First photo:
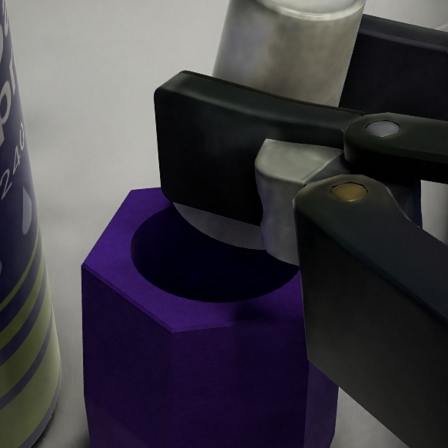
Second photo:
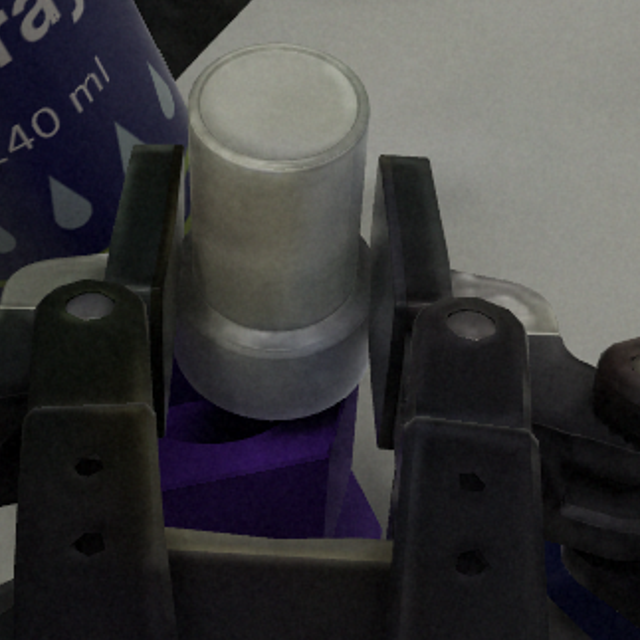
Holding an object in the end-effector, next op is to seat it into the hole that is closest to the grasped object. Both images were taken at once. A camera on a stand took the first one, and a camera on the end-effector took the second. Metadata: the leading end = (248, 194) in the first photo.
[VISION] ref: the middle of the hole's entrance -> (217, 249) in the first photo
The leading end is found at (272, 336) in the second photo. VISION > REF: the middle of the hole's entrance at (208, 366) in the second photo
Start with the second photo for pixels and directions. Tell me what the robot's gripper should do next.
Tilt the object's tail end 10.7° away from the camera, pivoting on its leading end. Move the object 9.3 mm left. Then guide it straight in.
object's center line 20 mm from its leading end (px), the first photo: (270, 106)
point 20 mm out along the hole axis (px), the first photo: (220, 153)
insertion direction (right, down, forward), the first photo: [-0.04, 0.80, 0.60]
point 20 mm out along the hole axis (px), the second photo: (207, 262)
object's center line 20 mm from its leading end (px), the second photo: (275, 247)
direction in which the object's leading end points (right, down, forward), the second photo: [0.01, 0.63, 0.77]
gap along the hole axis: 6.3 mm
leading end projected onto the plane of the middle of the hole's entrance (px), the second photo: (271, 367)
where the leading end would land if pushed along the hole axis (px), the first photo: (247, 224)
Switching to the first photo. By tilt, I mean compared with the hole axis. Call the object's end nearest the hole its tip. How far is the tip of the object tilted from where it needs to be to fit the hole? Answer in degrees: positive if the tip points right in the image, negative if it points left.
-8.9°
